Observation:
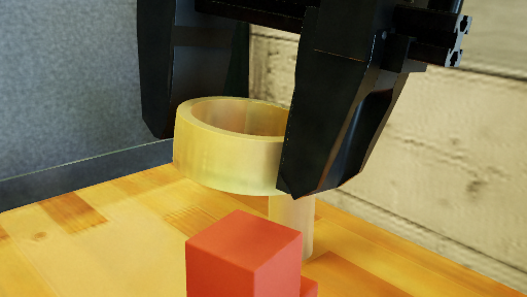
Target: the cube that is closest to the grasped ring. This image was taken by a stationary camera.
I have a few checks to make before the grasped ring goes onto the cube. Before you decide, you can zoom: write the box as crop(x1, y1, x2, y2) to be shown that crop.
crop(80, 27, 350, 297)
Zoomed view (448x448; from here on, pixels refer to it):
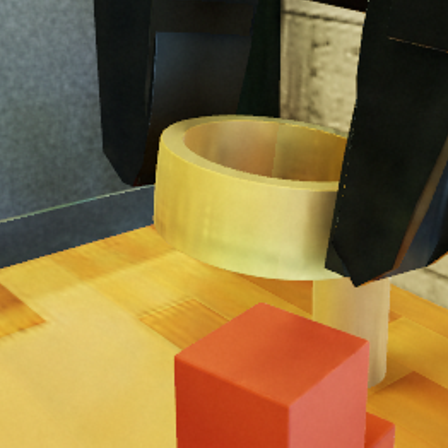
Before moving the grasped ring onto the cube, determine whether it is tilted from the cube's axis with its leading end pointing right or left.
Left
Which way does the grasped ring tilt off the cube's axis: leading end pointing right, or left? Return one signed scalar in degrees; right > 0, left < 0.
-8
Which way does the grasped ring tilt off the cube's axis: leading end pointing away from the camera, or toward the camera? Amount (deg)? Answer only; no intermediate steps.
Toward, 1 deg
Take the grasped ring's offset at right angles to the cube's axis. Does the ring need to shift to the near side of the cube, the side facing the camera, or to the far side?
far
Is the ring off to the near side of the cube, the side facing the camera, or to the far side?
near
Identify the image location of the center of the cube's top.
(273, 346)
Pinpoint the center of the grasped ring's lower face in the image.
(271, 229)
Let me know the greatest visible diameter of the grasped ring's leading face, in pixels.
236 px
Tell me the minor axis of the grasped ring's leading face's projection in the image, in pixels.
88 px
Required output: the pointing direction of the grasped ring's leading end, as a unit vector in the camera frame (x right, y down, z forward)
[-0.14, 0.93, 0.33]
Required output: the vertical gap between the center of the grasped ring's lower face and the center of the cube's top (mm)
32 mm
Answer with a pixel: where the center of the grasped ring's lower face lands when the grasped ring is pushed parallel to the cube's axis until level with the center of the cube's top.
(272, 386)
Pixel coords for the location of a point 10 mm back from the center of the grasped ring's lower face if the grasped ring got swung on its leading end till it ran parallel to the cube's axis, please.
(271, 174)
